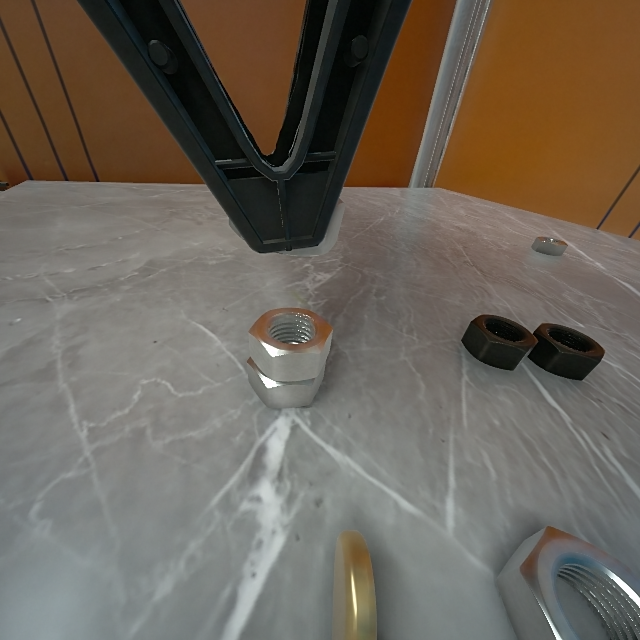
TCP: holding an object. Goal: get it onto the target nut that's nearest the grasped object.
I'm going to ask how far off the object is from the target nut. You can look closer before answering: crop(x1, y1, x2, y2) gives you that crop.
crop(160, 180, 390, 410)
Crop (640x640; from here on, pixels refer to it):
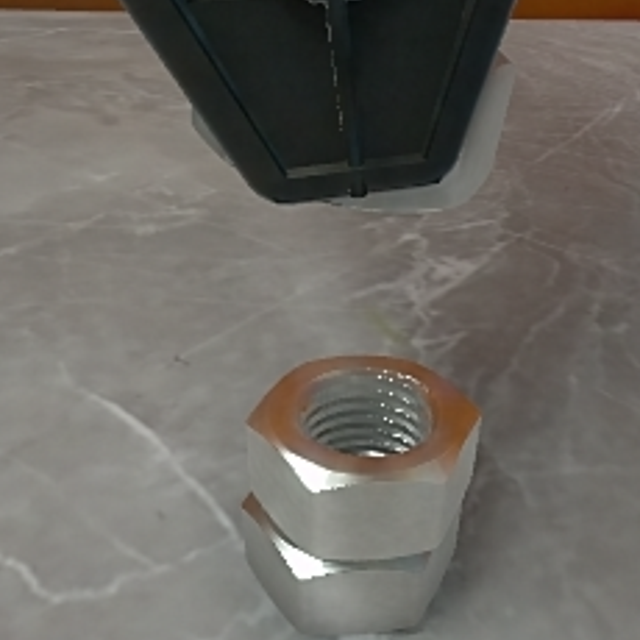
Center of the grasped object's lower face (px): (347, 163)
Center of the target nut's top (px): (366, 407)
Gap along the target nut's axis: 27.1 mm
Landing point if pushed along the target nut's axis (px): (343, 405)
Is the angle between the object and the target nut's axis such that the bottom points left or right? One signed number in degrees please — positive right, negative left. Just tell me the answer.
-7
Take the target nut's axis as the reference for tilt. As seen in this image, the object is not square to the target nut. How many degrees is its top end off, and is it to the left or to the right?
7 degrees, to the right
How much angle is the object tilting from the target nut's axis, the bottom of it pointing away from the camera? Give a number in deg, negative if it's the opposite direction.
-1
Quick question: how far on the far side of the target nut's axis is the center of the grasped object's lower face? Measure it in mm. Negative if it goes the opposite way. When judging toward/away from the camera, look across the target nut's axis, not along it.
+0.3
